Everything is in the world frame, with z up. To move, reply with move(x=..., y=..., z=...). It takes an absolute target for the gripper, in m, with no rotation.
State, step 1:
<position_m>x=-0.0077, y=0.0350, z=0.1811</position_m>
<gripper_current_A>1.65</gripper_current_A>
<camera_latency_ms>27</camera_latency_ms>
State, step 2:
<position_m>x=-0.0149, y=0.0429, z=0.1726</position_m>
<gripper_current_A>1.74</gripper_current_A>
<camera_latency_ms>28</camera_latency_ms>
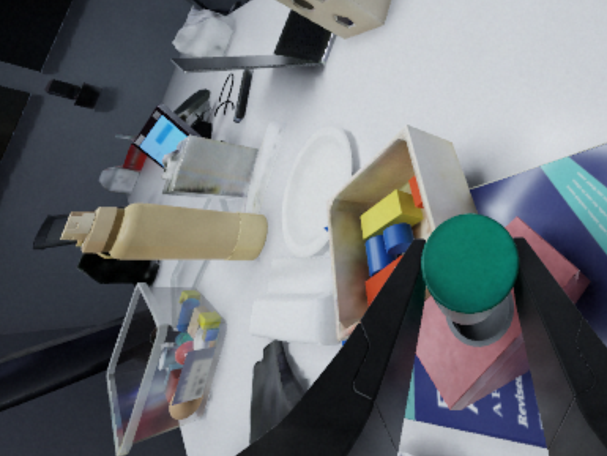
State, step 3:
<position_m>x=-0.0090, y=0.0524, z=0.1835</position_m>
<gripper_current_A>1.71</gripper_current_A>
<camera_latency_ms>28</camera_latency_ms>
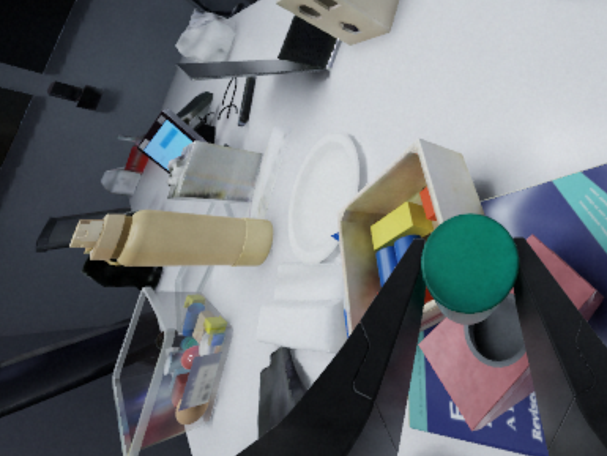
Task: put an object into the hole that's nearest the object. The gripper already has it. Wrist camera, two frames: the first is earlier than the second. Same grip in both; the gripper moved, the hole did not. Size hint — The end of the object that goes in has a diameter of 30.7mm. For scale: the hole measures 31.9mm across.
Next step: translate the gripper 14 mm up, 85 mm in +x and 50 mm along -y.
move(x=0.0760, y=0.0024, z=0.1975)
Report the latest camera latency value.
28 ms
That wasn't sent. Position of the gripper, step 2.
x=-0.0149, y=0.0429, z=0.1726
